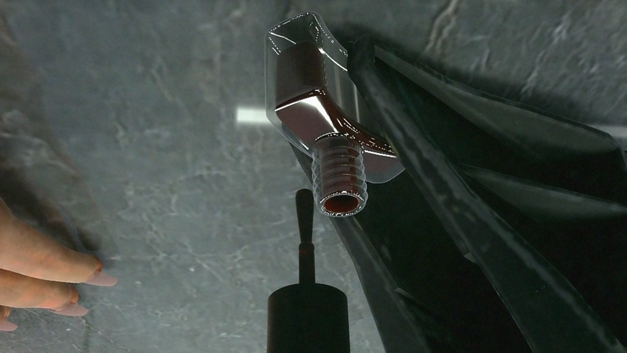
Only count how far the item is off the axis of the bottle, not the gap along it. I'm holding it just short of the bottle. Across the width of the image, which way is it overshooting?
To the left.
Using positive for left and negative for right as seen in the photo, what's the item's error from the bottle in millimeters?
+8 mm
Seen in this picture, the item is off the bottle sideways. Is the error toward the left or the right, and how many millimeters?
Toward the left, 8 mm
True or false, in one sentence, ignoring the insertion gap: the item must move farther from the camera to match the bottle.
True, it must move farther from the camera.
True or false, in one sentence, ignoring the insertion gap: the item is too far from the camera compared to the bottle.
False, it is not too far from the camera.
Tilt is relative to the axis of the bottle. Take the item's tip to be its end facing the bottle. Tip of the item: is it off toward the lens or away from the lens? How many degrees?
Away from the lens, 2.3°
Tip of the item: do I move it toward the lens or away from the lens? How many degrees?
Toward the lens, 2.3°
